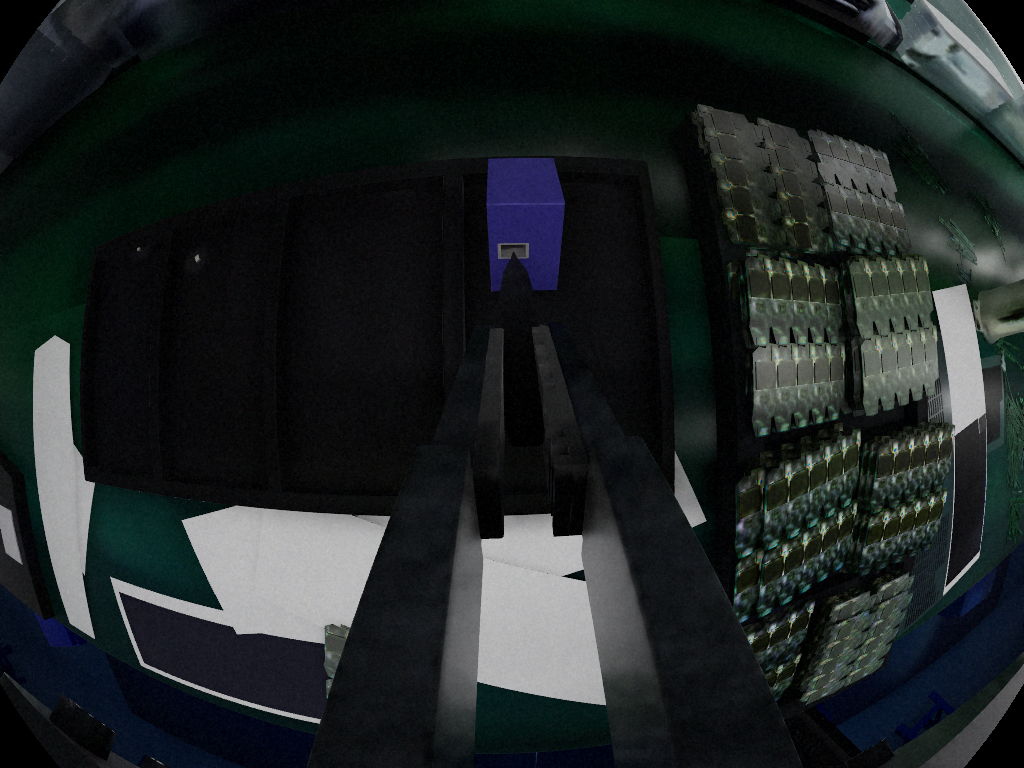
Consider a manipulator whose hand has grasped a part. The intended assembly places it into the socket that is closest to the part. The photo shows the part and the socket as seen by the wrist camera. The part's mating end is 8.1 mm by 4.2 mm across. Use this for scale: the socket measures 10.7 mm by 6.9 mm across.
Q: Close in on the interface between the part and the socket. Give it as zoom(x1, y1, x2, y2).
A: zoom(470, 220, 570, 320)
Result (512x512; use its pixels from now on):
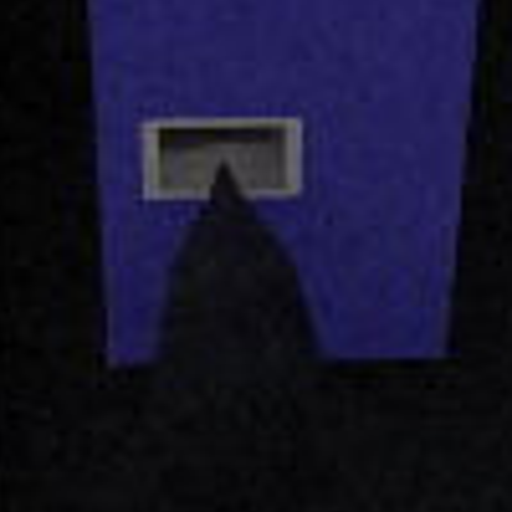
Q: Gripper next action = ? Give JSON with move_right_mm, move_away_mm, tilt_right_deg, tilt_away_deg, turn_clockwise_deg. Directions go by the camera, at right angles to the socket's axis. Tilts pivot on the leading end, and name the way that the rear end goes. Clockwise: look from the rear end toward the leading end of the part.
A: {"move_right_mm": -0.1, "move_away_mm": 2.8, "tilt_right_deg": 0, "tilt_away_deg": 24, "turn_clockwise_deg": 1}
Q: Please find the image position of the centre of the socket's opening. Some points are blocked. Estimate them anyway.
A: x=221, y=158
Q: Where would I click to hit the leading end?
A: x=224, y=174
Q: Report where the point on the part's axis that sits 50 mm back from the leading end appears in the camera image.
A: x=229, y=369
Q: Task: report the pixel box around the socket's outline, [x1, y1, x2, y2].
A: [156, 125, 286, 191]
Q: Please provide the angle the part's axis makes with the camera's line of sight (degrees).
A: 13.5°
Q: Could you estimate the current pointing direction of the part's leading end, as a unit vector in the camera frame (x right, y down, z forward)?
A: [0.00, -0.53, 0.85]
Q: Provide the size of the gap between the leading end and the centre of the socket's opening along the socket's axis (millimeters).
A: 5.7 mm
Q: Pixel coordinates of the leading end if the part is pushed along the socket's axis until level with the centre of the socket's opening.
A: x=221, y=132
